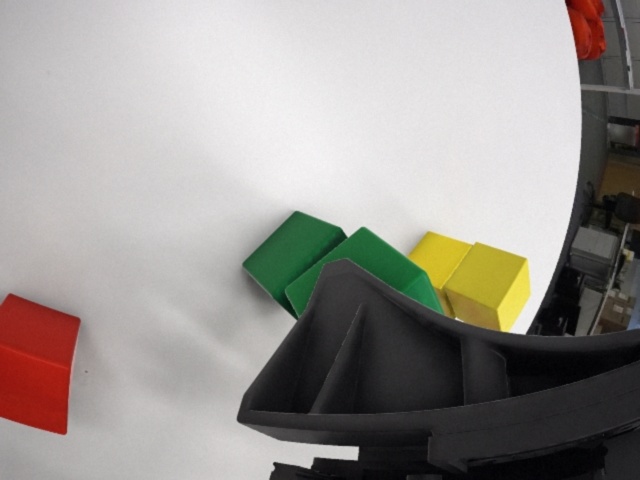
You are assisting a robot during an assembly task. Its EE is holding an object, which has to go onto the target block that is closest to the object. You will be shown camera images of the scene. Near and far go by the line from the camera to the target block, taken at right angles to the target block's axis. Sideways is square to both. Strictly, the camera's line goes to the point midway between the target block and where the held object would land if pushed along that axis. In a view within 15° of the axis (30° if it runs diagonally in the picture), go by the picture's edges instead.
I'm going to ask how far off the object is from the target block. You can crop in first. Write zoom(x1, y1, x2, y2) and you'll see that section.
zoom(210, 170, 440, 400)
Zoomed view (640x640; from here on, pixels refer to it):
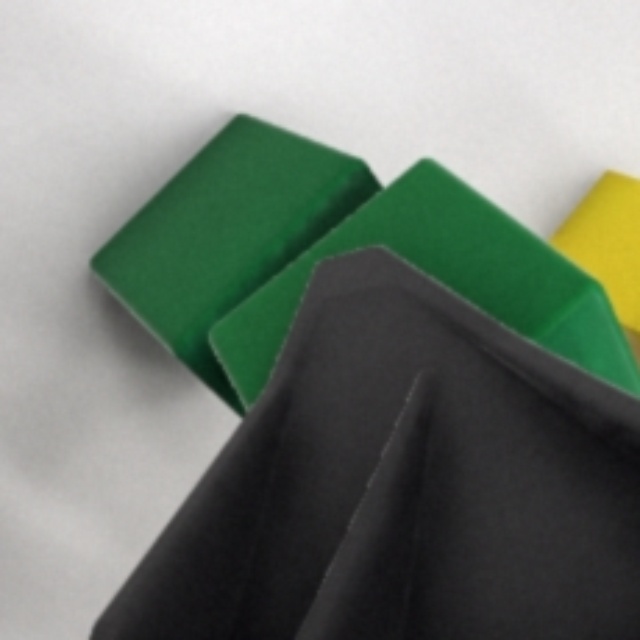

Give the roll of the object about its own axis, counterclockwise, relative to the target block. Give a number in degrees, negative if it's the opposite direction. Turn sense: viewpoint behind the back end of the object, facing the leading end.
-1

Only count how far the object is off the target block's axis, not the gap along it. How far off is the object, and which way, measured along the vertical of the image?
5.5 mm toward the top

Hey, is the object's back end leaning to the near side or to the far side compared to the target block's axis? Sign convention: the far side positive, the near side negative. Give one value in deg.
-2

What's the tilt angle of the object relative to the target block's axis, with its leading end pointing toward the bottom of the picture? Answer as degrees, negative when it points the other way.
-11

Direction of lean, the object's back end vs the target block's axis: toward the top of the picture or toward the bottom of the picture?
down

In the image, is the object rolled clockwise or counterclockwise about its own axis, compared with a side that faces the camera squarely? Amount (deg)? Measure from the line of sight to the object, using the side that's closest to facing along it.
3° clockwise

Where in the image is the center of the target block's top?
(341, 335)

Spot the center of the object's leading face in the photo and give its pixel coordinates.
(379, 324)

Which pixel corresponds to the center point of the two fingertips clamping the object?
(420, 346)

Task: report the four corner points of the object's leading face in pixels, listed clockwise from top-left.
(201, 329), (424, 149), (522, 318), (339, 469)

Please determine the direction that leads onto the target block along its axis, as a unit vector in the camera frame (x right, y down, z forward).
[-0.52, -0.25, 0.82]

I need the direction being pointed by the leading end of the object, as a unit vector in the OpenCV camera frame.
[-0.38, -0.39, 0.84]

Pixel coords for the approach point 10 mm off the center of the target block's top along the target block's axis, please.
(371, 355)

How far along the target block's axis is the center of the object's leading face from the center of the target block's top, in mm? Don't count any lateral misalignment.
6.5 mm

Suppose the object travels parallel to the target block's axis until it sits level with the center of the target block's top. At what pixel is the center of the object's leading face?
(359, 312)

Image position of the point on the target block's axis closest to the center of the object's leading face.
(360, 348)
